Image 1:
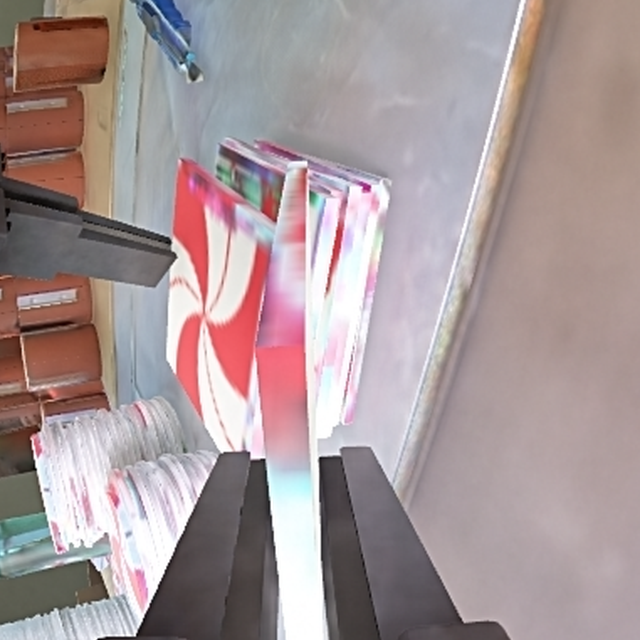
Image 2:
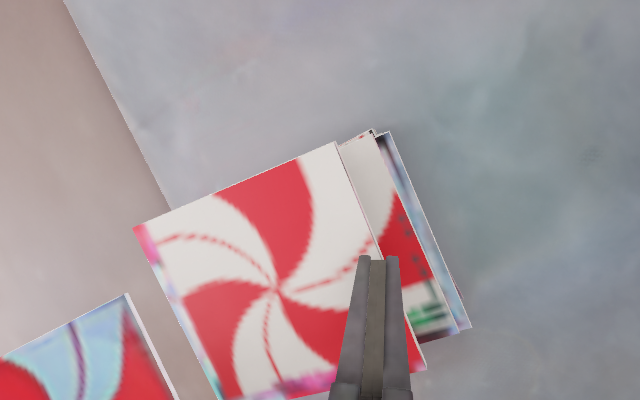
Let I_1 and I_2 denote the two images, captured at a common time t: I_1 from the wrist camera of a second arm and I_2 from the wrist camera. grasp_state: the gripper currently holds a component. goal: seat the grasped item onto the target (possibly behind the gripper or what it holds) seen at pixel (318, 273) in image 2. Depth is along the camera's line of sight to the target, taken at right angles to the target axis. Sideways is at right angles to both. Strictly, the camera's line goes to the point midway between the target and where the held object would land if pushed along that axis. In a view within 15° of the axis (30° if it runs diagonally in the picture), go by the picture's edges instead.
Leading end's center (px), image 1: [218, 312]
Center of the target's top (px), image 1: [248, 282]
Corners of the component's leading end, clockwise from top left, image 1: [188, 157], [294, 238], [256, 491], [175, 357]
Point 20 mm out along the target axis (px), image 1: [202, 286]
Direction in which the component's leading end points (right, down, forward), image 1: [0.86, -0.20, 0.47]
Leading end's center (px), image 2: [275, 290]
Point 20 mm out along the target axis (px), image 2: [308, 293]
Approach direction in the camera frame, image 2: [0.20, -0.22, 0.95]
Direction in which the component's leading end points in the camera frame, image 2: [0.20, -0.22, 0.96]
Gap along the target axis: 18.4 mm
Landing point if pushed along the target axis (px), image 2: [287, 273]
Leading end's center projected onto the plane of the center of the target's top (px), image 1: [261, 308]
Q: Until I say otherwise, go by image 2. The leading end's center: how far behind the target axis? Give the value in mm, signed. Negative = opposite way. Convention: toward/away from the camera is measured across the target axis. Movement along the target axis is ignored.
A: 8.4
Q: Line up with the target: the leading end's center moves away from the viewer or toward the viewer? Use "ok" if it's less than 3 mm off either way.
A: Toward
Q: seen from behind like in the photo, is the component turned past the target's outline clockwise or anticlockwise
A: clockwise
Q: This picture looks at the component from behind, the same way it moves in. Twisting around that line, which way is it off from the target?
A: Clockwise.
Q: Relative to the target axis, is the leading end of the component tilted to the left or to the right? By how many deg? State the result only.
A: 0°
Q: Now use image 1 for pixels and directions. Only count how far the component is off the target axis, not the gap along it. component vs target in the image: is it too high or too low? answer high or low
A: low
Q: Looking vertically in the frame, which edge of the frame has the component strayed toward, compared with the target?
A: The bottom edge
